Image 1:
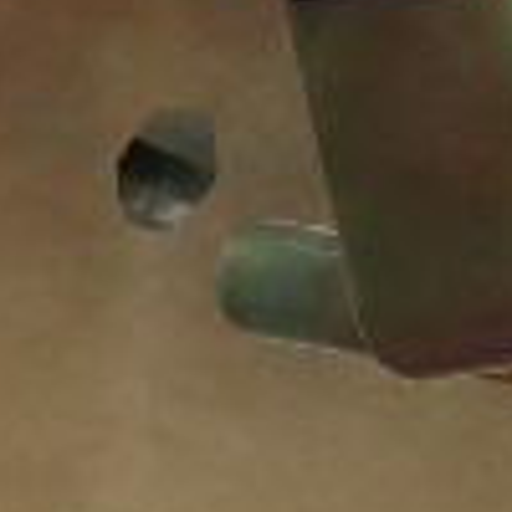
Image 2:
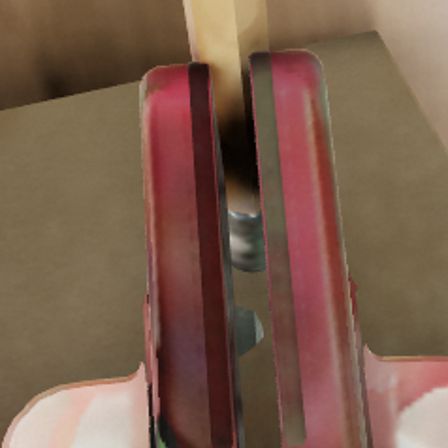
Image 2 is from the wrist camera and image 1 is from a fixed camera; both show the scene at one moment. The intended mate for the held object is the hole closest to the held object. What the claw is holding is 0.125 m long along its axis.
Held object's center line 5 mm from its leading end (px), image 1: (311, 287)
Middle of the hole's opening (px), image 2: (230, 330)
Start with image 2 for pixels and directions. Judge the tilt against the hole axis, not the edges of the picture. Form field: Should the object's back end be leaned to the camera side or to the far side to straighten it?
The back end should be leaned 10° to the far side.
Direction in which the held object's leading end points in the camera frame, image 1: [-0.65, -0.14, 0.75]
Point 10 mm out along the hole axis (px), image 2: (225, 276)
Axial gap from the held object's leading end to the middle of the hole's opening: 1.16 cm
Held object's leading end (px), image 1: (252, 276)
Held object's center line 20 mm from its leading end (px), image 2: (240, 148)
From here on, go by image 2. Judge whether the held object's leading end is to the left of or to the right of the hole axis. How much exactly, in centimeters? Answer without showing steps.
0.33 cm right
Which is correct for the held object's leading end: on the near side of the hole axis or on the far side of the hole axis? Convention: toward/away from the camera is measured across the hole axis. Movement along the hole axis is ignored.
Far side
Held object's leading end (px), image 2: (251, 250)
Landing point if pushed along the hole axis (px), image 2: (256, 313)
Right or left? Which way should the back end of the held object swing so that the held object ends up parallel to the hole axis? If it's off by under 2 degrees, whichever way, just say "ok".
ok
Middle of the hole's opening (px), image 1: (167, 169)
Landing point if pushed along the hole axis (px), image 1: (122, 217)
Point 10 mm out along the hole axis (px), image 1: (280, 219)
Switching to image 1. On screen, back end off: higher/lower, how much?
Higher, 10°
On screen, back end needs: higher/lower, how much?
Lower, 10°
